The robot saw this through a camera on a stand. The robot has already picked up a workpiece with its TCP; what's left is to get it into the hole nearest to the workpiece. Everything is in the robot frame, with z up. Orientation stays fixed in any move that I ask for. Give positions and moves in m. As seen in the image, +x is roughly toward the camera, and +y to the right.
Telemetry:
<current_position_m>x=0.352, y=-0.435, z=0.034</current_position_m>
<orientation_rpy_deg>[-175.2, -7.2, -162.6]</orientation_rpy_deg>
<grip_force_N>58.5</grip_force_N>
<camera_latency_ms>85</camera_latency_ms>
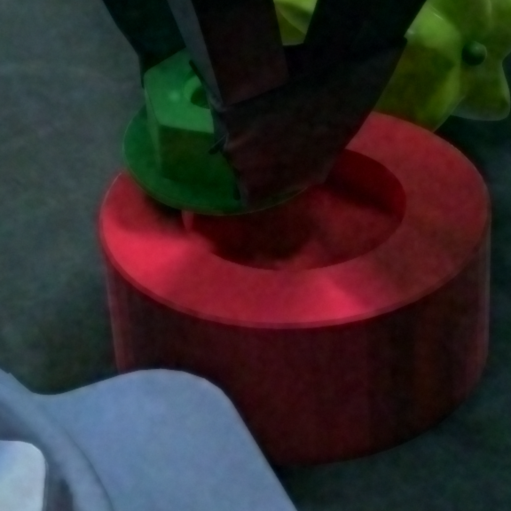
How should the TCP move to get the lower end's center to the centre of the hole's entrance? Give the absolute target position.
x=0.364, y=-0.426, z=0.029
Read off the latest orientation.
[-175.2, -7.2, -162.6]
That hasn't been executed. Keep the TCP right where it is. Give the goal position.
x=0.352, y=-0.435, z=0.034
